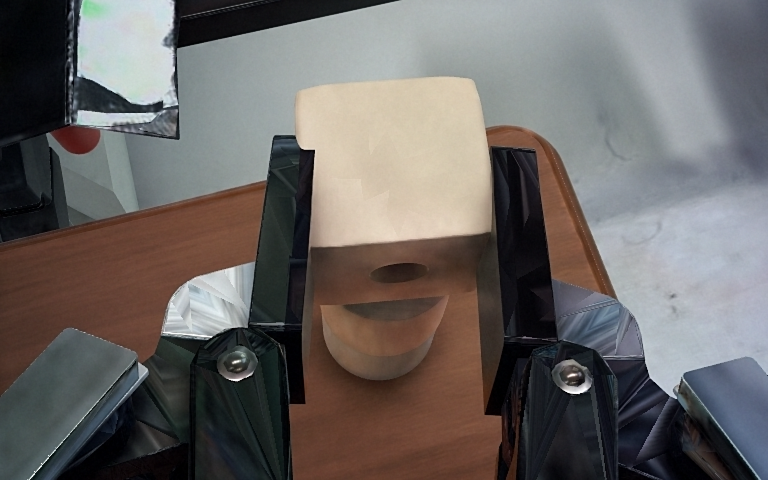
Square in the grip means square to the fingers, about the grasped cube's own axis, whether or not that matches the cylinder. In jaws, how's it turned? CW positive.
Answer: -7.6°
